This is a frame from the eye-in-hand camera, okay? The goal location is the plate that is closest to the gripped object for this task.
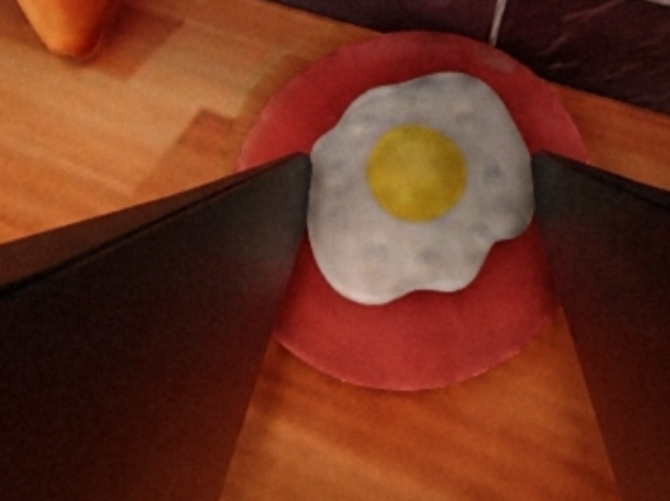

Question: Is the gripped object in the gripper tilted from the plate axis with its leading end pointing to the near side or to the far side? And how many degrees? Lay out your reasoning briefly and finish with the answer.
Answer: If it were straight, the gripped object would be seen about 19° from end-on
It's seen about 10° from end-on
Its top leans 19 - 10 = 9° to the near side, so its leading end points to the far side
Answer: far side, 9°
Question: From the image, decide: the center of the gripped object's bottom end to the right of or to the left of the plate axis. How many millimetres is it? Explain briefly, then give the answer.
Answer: Leading end at [419, 175], plate at [420, 167]
Gap along the axis ≈ 4.6 mm
Pushed straight in, it lands at [419, 181]
Its miss has a component of 1.4 px left
Scale that way ≈ 3.72 px/mm
Offset = 1.4 / 3.72 = 0.4 mm
Answer: left, 0.4 mm
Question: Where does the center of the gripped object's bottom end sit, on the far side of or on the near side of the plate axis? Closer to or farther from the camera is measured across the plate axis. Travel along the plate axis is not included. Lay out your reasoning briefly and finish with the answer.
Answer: Leading end at [419, 175], plate at [420, 167]
Gap along the axis ≈ 4.6 mm
Pushed straight in, it lands at [419, 181]
Its miss has a component of 14.4 px to the near side
Scale that way ≈ 3.63 px/mm
Offset = 14.4 / 3.63 = 4.0 mm
Answer: near side
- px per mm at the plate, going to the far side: 3.6
